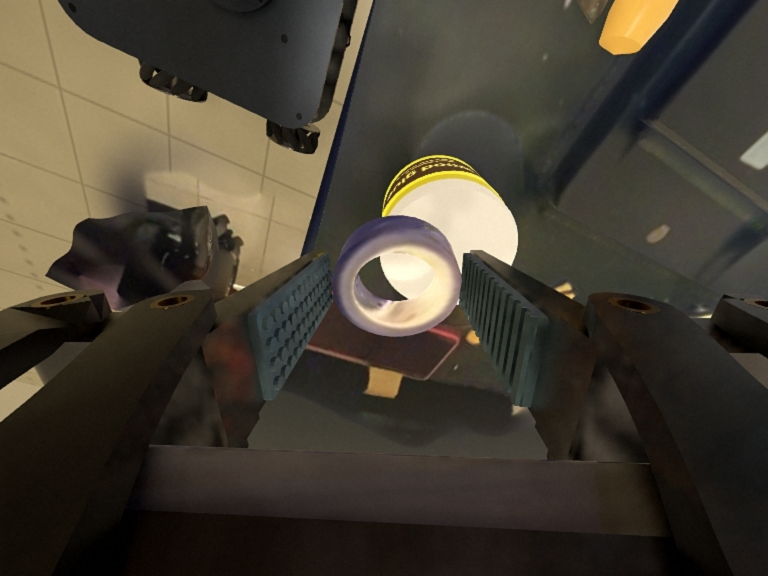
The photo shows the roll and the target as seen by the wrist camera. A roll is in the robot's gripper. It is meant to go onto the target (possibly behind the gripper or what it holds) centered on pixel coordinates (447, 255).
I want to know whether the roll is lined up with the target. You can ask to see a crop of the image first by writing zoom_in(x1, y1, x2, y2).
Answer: zoom_in(200, 30, 640, 470)
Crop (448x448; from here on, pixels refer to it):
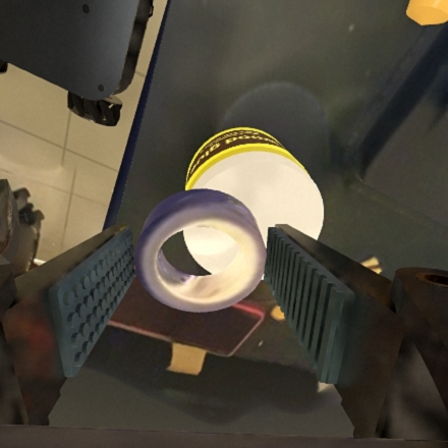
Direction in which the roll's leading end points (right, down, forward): [0.03, -0.58, 0.82]
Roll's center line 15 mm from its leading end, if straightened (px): [199, 263]
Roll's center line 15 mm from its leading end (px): [200, 263]
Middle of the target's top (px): [251, 229]
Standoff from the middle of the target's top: 25.3 mm
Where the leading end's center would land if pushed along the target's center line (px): [200, 219]
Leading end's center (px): [199, 244]
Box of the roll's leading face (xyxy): [141, 188, 259, 288]
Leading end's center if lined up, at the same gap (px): [259, 256]
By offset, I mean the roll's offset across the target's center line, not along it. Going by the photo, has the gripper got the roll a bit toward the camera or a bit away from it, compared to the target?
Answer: A bit toward the camera, 11.5 mm.
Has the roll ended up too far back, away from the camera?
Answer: No
